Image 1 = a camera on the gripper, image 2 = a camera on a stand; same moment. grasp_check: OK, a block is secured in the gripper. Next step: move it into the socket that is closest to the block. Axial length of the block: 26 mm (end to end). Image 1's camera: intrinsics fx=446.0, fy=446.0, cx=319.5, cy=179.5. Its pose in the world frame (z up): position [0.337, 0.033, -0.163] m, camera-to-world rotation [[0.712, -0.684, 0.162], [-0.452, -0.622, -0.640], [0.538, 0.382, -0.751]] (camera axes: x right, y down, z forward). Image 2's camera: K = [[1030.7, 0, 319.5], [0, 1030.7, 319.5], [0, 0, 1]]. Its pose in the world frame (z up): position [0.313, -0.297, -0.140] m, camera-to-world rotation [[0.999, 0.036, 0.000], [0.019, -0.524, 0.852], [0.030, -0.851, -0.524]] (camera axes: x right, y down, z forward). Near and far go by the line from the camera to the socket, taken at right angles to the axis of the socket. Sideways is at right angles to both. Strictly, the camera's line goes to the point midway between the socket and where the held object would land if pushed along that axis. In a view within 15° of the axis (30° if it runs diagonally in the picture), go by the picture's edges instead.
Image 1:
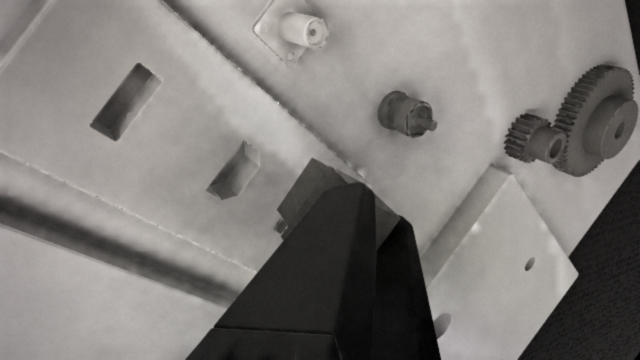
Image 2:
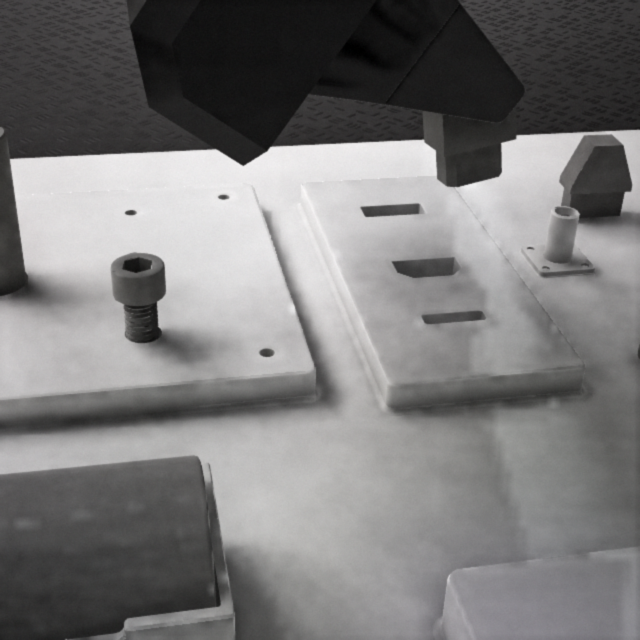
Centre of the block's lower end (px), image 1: (305, 189)
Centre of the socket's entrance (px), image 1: (236, 173)
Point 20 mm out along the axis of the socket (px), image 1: (266, 200)
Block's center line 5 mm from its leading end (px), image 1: (313, 198)
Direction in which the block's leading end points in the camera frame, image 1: [-0.43, -0.47, 0.77]
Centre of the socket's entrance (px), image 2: (428, 267)
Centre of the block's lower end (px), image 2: (471, 177)
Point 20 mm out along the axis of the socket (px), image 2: (434, 202)
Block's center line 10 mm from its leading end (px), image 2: (470, 141)
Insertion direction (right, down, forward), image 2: [-0.03, 0.85, 0.52]
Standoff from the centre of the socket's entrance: 27.9 mm
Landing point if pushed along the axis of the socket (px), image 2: (460, 268)
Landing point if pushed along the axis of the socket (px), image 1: (258, 153)
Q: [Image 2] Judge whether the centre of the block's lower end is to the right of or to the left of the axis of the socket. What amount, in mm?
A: Right, 9.0 mm
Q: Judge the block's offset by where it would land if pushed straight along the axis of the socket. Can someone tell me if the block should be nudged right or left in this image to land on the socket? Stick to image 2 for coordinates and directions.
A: It should be nudged left.
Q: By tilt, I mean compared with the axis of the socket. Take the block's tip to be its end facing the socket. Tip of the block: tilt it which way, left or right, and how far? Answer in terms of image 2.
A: 8° to the left
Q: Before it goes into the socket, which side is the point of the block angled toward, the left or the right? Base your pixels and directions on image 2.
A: It's angled toward the right.
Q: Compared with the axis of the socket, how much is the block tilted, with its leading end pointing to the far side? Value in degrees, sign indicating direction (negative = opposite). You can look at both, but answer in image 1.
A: 2
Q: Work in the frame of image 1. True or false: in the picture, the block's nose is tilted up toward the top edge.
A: True
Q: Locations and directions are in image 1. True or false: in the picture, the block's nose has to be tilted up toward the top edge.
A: False
